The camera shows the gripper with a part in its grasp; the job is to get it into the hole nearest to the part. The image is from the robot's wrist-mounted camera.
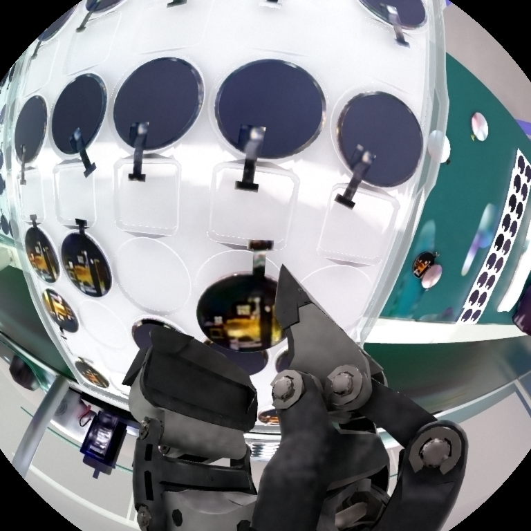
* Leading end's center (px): [247, 314]
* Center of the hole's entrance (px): [240, 294]
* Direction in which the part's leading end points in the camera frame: [-0.07, -0.44, 0.89]
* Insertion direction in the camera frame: [0.00, -0.46, 0.89]
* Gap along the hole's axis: 15.8 mm

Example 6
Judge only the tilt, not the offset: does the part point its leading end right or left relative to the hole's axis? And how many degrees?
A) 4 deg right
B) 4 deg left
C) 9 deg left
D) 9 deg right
B

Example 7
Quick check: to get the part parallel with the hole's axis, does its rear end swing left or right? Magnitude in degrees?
4 deg left

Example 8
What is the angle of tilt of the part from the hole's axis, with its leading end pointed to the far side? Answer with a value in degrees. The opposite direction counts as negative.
2
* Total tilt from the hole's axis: 4 deg
